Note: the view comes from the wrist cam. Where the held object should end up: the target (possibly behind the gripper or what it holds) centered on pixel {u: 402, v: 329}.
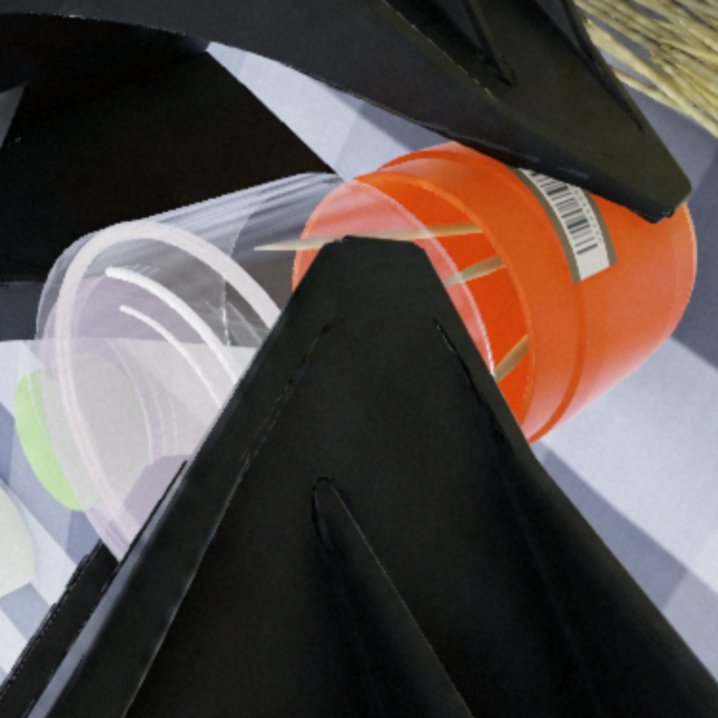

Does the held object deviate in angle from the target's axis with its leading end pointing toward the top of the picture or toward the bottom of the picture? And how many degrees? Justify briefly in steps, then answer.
Leading end at (346, 355)
30 mm back along its center line: (169, 440)
If it were straight, that would be at (167, 435)
The difference has a component of 5.4 px toward the bottom of the picture
At about 8.88 px/mm, that's 5.4 / 8.88 = 0.6 mm
Its back end leans asin(0.6 / 30) = 1° that way, so its leading end points toward the top of the picture
Answer: up, 1 degree
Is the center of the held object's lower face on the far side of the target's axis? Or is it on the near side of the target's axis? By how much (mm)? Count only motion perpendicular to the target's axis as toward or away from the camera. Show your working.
Leading end at (346, 355), target at (402, 329)
Gap along the axis ≈ 14.7 mm
Pushed straight on, it lands at (417, 323)
Its miss has a component of 15.9 px to the near side
Scale that way ≈ 5.14 px/mm
Offset = 15.9 / 5.14 = 3.1 mm
Answer: near side, 3.1 mm
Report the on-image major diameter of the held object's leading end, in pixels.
370 px
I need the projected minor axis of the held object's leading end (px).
250 px
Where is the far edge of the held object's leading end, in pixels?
(246, 400)
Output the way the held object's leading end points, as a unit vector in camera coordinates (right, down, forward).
[0.67, -0.35, 0.66]
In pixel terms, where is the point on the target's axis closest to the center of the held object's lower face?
(331, 360)
